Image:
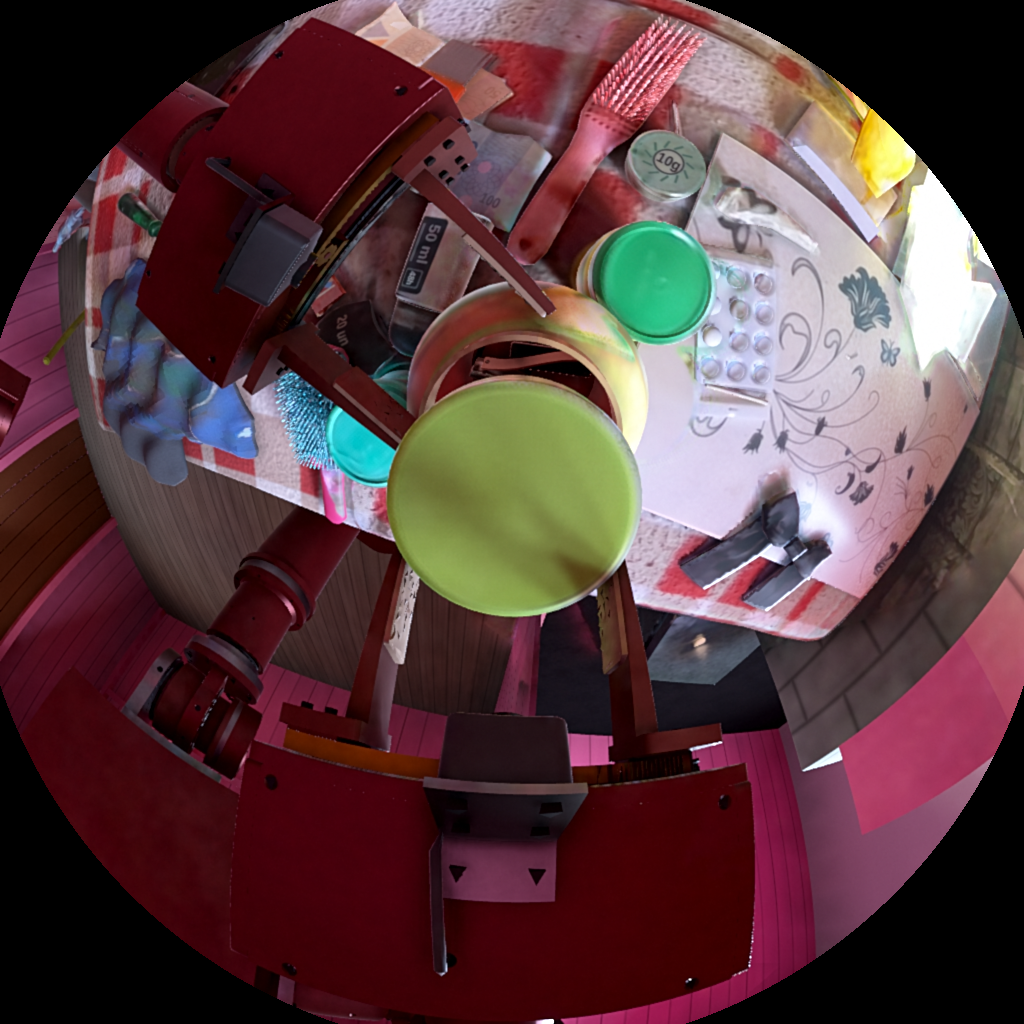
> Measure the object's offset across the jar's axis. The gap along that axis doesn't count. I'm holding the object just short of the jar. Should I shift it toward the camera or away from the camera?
I should shift it toward the camera.
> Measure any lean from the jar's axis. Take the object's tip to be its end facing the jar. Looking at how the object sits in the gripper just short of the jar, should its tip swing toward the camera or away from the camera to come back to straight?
Its tip should swing 10.0° toward the camera.
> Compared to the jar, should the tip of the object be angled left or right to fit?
Right.
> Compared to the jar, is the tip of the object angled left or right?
Left.
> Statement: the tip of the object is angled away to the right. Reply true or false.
false
